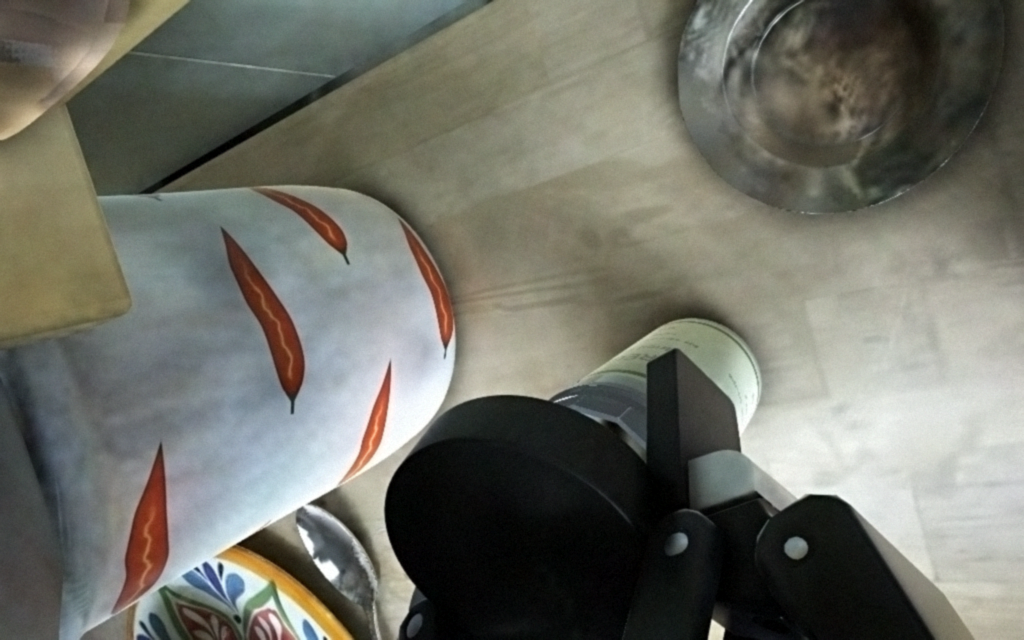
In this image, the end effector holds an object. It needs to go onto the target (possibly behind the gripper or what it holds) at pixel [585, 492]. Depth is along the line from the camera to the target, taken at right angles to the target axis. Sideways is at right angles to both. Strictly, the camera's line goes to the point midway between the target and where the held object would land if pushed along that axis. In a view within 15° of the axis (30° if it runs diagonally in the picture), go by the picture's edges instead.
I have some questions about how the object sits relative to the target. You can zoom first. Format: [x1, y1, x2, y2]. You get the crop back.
[390, 120, 910, 640]
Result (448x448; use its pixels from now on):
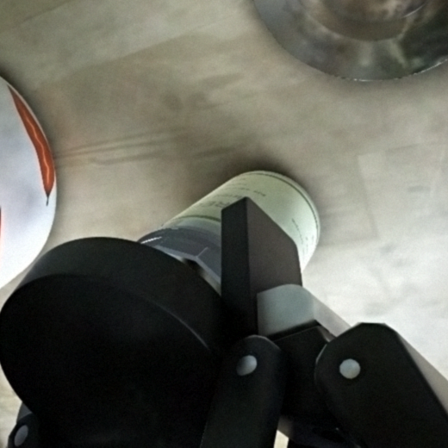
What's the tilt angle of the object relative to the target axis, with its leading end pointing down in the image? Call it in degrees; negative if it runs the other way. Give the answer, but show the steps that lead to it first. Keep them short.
Leading end at (126, 333)
10 mm back along its center line: (110, 366)
If it were straight, that would be at (104, 354)
The difference has a component of 12.8 px down in the image
At about 5.03 px/mm, that's 12.8 / 5.03 = 2.5 mm
Its tail end leans asin(2.5 / 10) = 14° that way, so its leading end points up in the image
Answer: -14
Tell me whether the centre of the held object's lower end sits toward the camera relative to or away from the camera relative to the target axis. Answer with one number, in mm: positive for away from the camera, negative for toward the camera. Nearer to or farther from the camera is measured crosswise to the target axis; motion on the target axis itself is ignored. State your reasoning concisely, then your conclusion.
Leading end at (126, 333), target at (168, 320)
Gap along the axis ≈ 36.4 mm
Pushed straight on, it lands at (189, 274)
Its miss has a component of 47.4 px toward the camera
Scale that way ≈ 3.04 px/mm
Offset = 47.4 / 3.04 = 15.6 mm
Answer: -15.6
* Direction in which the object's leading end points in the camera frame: [0.36, -0.45, 0.82]
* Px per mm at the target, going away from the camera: 2.9
